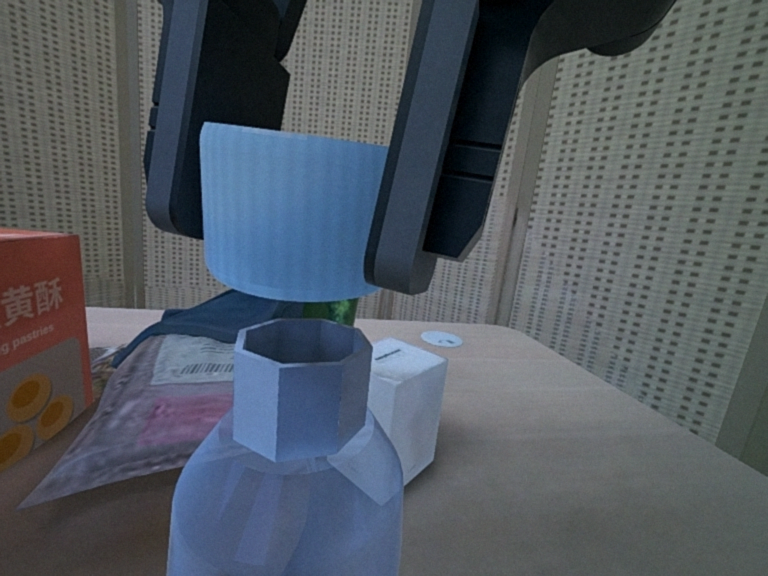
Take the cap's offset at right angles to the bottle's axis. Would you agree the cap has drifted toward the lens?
Yes
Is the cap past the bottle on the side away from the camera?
No
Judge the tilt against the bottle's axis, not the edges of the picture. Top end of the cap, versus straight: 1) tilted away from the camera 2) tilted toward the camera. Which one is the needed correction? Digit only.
1
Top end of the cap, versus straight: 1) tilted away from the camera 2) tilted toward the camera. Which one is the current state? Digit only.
2
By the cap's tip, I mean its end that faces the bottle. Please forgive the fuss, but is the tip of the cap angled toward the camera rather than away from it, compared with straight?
No
